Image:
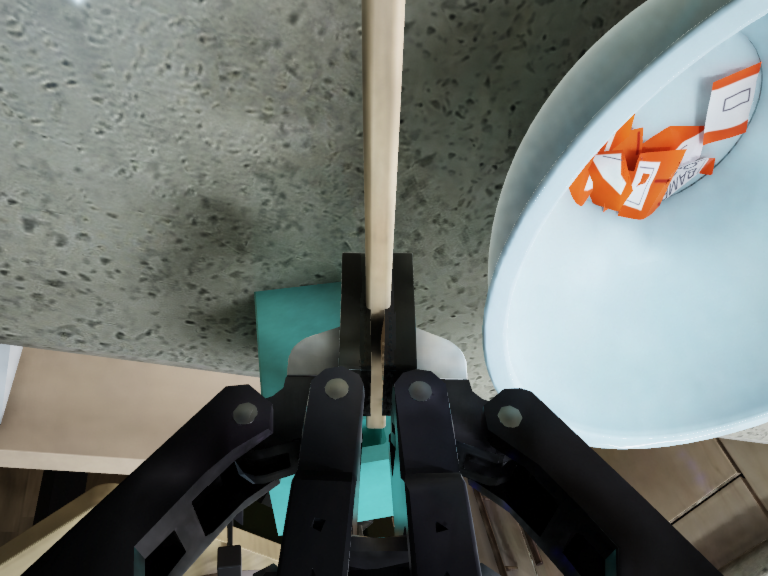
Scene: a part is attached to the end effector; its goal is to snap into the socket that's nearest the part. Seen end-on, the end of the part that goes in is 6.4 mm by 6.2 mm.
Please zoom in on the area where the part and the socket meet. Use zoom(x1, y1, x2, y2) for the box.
zoom(310, 350, 460, 500)
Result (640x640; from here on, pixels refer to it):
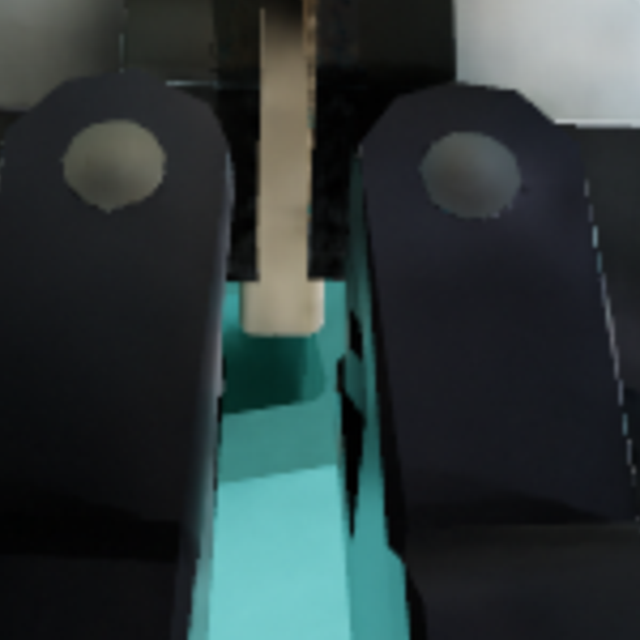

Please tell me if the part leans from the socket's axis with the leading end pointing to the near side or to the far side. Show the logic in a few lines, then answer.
Leading end at (280, 299)
30 mm back along its center line: (284, 90)
If it were straight, that would be at (287, 45)
The difference has a component of 43.2 px to the near side
At about 11.7 px/mm, that's 43.2 / 11.7 = 3.7 mm
Its tail end leans asin(3.7 / 30) = 7° that way, so its leading end points to the far side
Answer: Far side

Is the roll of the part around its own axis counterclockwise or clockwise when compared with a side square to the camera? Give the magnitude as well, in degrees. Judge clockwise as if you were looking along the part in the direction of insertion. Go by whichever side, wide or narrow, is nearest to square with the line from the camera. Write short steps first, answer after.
Across its leading end, its midline runs from (239, 299) to (322, 298)
Square to the camera, that would run from (239, 298) to (322, 300)
So it's rolled about 2° counterclockwise
Answer: Counterclockwise, 2 degrees

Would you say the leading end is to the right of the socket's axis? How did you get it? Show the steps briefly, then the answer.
Leading end at (280, 299), socket at (251, 350)
Gap along the axis ≈ 9.3 mm
Pushed straight in, it lands at (278, 367)
Its miss has a component of 28.0 px right
Scale that way ≈ 12.84 px/mm
Offset = 28.0 / 12.84 = 2.2 mm
Answer: Yes

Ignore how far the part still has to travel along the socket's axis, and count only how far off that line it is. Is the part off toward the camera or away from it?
toward

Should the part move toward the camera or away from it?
away

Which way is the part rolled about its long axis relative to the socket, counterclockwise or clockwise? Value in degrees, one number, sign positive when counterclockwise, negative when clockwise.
-10

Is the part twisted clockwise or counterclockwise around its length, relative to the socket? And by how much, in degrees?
Clockwise, 10 degrees
